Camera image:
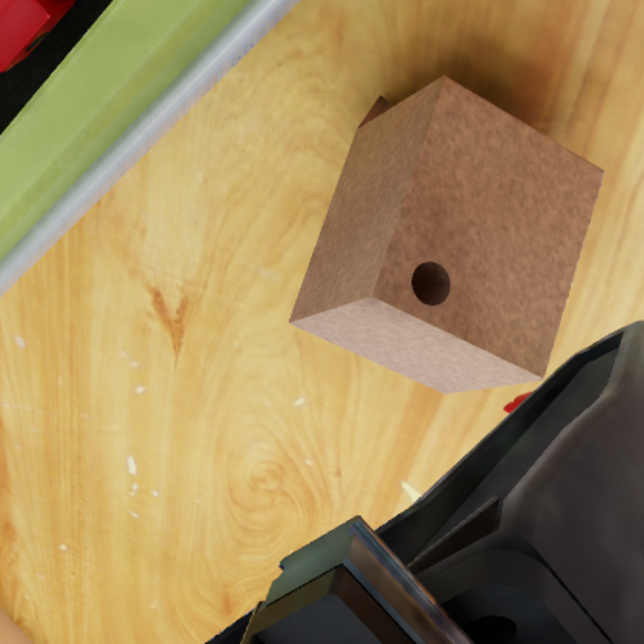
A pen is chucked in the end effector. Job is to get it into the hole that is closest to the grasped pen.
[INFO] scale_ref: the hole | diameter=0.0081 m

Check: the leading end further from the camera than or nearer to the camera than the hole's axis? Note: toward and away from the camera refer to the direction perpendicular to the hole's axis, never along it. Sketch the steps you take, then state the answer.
Leading end at (505, 408), hole at (431, 283)
Gap along the axis ≈ 8.6 mm
Pushed straight in, it lands at (480, 411)
Its miss has a component of 23.1 px further from the camera
Scale that way ≈ 4.66 px/mm
Offset = 23.1 / 4.66 = 5.0 mm
So: Further
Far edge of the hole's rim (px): (450, 280)
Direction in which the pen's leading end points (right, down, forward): [-0.54, 0.07, 0.84]
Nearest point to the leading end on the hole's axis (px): (454, 276)
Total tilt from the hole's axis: 4°
